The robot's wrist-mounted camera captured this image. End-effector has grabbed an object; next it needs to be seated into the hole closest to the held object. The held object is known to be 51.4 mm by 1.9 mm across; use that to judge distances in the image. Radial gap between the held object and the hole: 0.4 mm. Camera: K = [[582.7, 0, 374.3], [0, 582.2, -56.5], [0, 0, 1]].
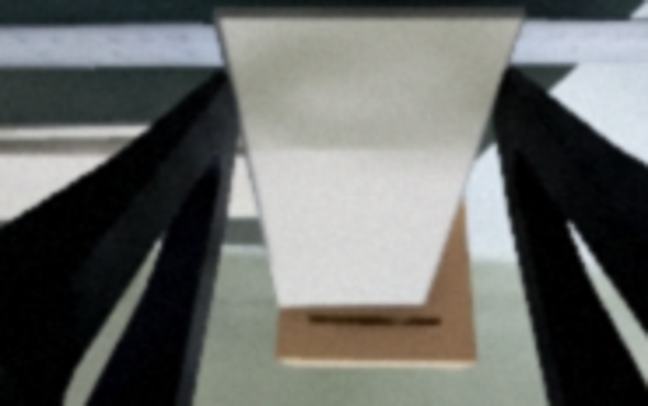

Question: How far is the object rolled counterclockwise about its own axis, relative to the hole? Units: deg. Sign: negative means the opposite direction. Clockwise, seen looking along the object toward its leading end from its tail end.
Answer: 2

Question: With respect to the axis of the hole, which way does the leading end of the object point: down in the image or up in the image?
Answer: Down

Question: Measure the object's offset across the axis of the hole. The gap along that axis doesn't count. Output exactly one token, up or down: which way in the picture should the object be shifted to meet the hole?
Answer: down

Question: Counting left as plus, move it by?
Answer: -8 mm

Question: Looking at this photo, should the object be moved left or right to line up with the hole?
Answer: It should be moved right.
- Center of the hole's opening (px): [374, 320]
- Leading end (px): [352, 302]
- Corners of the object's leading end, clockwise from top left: [279, 300], [423, 298], [424, 305], [279, 306]
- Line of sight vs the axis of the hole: 5 deg
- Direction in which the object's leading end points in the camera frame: [-0.05, 0.72, 0.69]
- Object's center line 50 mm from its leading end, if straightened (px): [345, 280]
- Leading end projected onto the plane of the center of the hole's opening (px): [355, 312]
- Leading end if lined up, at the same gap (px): [373, 311]
